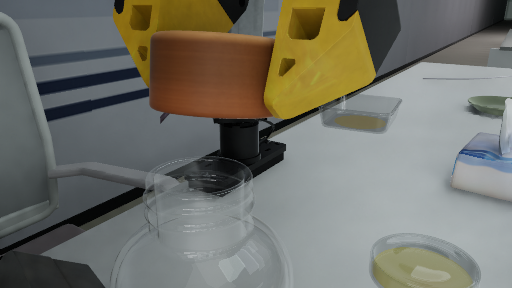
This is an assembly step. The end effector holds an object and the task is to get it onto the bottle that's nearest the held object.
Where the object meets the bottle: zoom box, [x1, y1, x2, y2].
[110, 30, 330, 250]
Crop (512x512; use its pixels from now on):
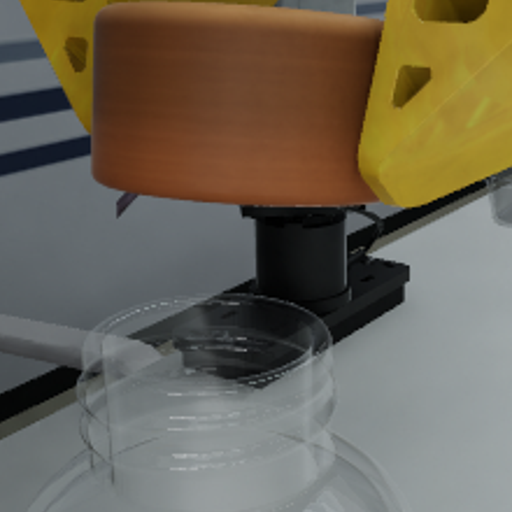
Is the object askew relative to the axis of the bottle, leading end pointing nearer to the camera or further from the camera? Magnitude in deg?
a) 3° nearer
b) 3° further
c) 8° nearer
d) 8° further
c
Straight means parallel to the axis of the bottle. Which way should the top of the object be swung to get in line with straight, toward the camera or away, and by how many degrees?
Toward the camera, 8°
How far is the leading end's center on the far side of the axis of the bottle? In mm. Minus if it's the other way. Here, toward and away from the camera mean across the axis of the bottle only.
24
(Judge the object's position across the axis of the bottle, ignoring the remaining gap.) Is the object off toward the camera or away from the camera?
away from the camera
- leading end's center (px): [247, 187]
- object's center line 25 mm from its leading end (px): [254, 30]
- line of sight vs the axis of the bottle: 67°
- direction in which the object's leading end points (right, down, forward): [-0.06, 0.98, 0.18]
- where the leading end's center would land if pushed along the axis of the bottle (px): [250, 277]
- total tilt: 9°
